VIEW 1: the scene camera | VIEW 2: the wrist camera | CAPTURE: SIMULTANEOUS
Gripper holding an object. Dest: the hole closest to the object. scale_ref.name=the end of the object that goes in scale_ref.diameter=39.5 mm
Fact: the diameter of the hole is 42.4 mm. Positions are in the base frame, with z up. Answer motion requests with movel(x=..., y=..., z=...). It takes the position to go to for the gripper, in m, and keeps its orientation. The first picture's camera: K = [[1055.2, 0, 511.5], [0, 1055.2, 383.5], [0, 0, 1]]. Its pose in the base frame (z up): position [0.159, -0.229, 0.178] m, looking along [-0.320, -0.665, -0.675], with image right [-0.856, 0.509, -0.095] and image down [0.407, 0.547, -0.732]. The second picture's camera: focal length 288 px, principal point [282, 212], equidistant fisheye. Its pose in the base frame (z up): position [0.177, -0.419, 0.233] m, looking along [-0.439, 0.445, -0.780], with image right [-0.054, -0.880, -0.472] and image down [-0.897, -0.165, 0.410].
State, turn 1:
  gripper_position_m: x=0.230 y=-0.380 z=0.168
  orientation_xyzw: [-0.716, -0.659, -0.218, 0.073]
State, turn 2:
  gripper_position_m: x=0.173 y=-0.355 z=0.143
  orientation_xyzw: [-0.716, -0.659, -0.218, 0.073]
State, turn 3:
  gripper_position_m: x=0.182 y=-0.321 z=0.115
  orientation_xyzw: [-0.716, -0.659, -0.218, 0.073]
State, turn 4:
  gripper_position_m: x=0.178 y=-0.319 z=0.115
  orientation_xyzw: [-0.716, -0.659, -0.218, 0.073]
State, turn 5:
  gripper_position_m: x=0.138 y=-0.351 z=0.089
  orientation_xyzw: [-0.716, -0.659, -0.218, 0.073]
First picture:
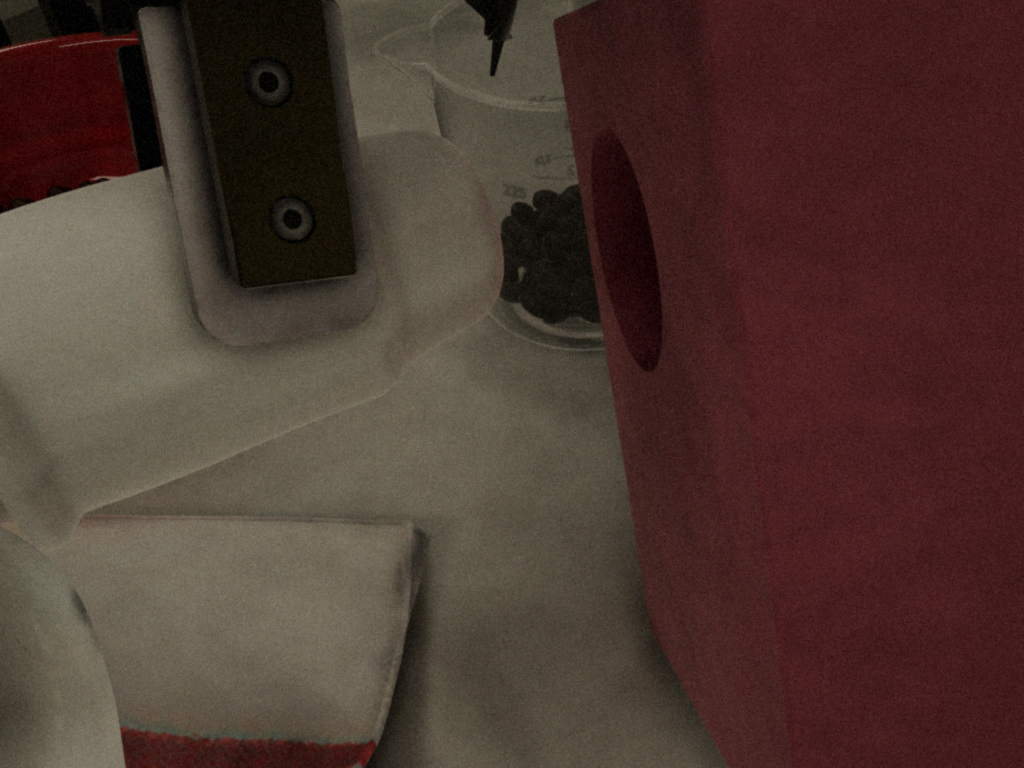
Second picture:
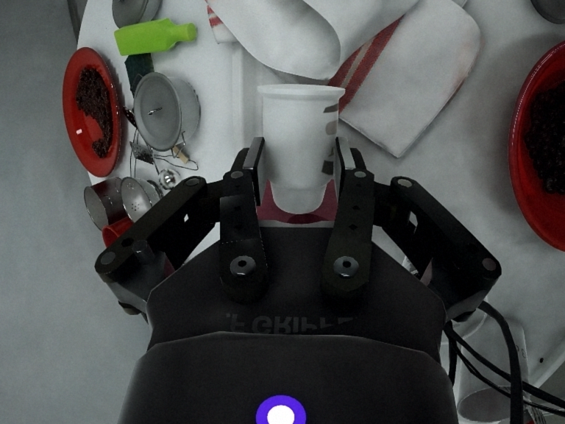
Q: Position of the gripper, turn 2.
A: x=0.173 y=-0.355 z=0.143

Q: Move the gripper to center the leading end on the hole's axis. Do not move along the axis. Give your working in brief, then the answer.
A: Now at x=0.138 y=-0.351 z=0.089
Move by x=-0.004 y=-0.011 z=-0.021
x: 0.138 - 0.004 = 0.134
y: -0.351 - 0.011 = -0.362
z: 0.089 - 0.021 = 0.068
Answer: movel(x=0.134, y=-0.362, z=0.068)

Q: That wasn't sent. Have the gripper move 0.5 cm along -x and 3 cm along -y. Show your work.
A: Now at x=0.138 y=-0.351 z=0.089
Move by x=-0.005 y=-0.030 z=0.000
x: 0.138 - 0.005 = 0.133
y: -0.351 - 0.030 = -0.381
z: 0.089 + 0.000 = 0.089
Answer: movel(x=0.133, y=-0.381, z=0.089)
